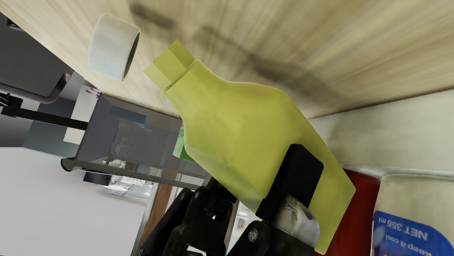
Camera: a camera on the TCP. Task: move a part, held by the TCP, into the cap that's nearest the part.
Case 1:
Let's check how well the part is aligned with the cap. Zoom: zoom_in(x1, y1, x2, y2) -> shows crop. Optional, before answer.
zoom_in(120, 0, 340, 220)
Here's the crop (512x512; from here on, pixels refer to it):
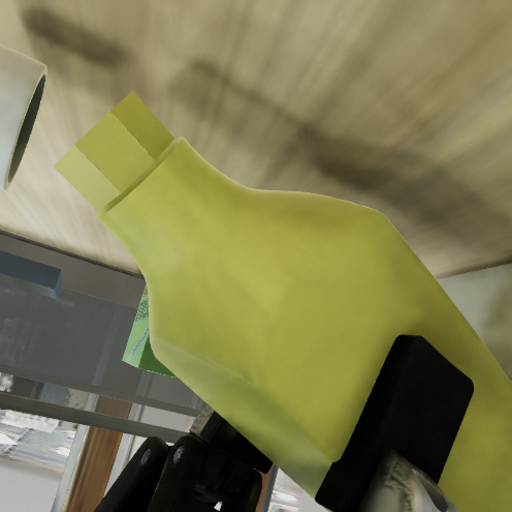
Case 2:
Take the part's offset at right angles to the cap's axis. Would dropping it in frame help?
Yes
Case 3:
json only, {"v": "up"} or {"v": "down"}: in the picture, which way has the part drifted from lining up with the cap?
{"v": "up"}
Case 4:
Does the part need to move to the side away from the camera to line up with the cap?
Yes
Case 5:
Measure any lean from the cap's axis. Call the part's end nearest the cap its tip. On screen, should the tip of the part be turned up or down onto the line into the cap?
down
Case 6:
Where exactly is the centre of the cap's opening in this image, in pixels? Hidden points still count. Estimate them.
(26, 129)
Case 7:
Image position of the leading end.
(92, 128)
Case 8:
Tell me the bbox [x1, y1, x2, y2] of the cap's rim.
[7, 73, 44, 182]
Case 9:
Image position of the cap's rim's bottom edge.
(8, 183)
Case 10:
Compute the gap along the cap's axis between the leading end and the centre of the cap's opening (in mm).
11.9 mm
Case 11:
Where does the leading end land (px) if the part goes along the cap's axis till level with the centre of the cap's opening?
(28, 100)
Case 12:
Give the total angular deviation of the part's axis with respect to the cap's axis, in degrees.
25 degrees
